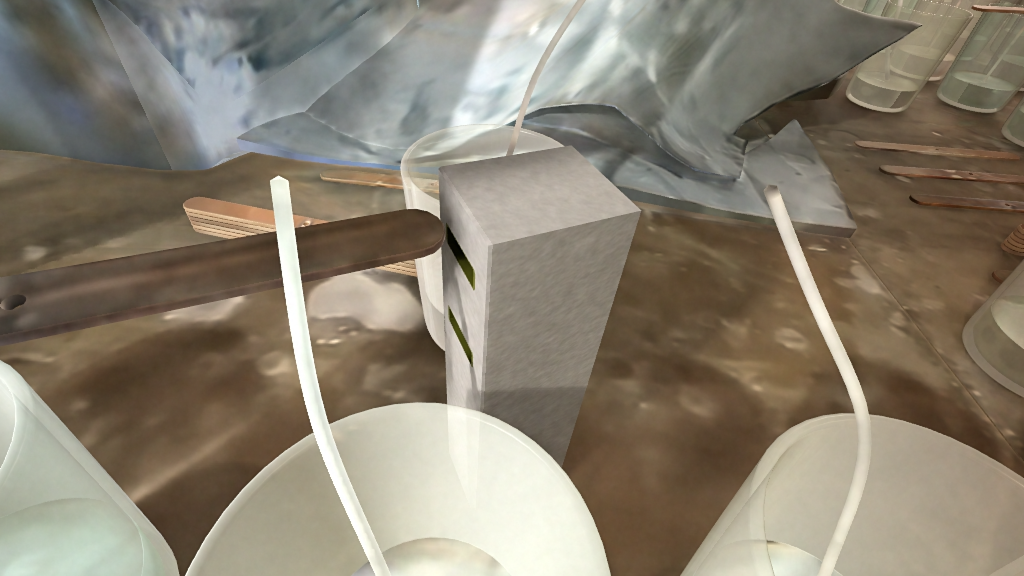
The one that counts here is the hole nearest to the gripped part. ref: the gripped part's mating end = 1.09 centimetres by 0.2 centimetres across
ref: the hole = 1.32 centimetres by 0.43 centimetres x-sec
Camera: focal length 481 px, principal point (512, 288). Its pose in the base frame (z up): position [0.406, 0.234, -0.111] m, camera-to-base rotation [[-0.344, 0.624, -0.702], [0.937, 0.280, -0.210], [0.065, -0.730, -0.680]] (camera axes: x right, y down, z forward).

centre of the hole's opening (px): (459, 255)
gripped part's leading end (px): (443, 227)
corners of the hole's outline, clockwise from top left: (447, 224), (473, 269), (473, 288), (447, 242)
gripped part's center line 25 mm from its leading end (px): (291, 255)
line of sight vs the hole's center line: 75°
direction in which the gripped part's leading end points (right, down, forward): [0.90, -0.23, 0.38]
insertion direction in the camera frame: [0.91, -0.24, 0.35]
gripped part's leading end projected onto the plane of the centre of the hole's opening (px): (451, 225)
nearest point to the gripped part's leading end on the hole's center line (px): (451, 257)
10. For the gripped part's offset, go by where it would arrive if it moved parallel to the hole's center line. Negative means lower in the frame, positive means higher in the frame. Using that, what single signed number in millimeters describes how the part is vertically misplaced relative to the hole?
+5.5 mm
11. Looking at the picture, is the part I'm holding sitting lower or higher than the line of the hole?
higher
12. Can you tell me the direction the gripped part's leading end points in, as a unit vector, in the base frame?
[-0.71, 0.70, -0.03]
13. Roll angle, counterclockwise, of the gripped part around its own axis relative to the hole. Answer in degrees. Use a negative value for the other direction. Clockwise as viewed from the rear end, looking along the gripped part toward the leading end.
-7
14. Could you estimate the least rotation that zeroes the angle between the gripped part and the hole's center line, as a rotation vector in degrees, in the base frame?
[1, 1, -1]
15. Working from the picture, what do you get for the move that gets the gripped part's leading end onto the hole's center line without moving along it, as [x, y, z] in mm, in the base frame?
[3.0, 3.0, -3.7]
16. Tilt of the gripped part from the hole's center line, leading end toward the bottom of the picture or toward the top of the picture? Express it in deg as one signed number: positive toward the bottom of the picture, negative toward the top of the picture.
+1
